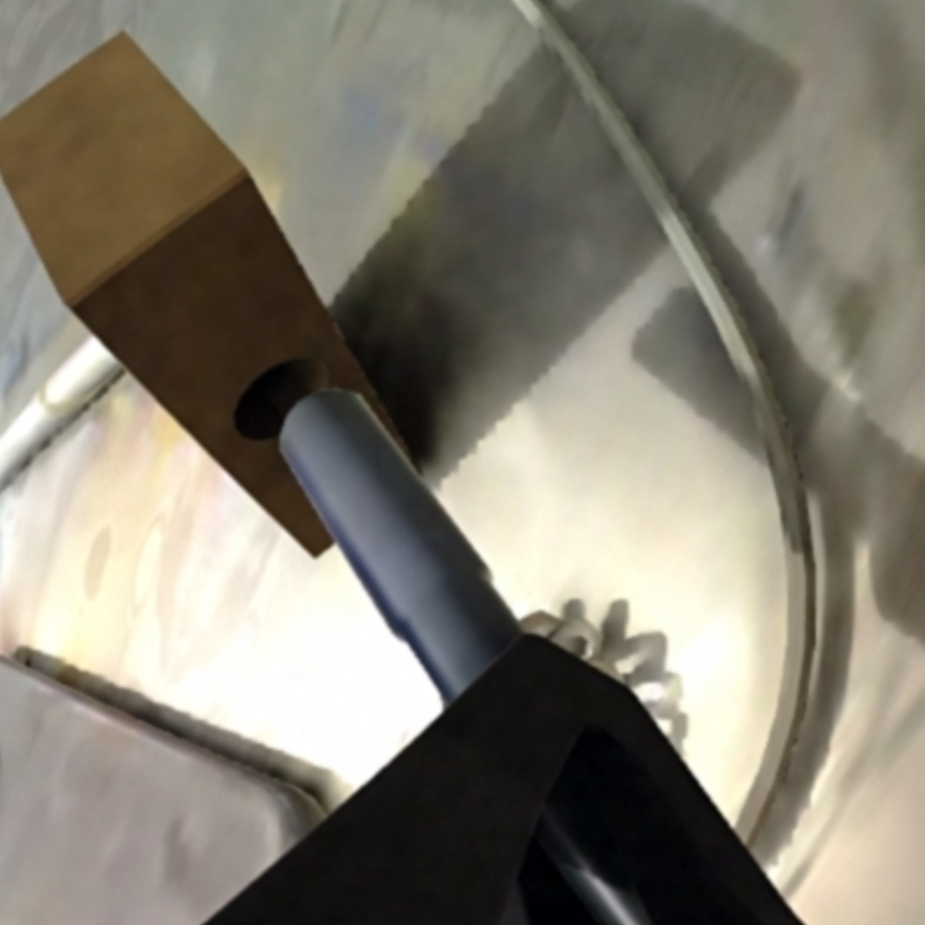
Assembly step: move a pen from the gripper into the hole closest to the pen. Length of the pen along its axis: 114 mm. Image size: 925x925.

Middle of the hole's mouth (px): (281, 400)
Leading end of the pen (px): (316, 416)
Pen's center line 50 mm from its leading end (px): (516, 709)
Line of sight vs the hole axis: 52 degrees
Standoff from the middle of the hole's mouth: 8.5 mm
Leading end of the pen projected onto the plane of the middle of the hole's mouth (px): (287, 377)
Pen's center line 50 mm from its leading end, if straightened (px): (542, 708)

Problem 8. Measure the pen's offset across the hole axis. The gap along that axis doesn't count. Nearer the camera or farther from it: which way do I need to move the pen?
Farther from it.

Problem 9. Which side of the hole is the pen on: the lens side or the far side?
the lens side

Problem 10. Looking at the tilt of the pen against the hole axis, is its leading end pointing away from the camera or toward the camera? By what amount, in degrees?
Away, 6 degrees

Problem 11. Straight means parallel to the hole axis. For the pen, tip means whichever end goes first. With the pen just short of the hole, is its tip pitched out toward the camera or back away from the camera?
Back away from the camera

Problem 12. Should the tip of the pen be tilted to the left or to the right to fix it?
The tip should be tilted to the left.

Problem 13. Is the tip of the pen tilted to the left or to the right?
The tip is tilted to the right.
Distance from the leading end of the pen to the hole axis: 4.2 mm
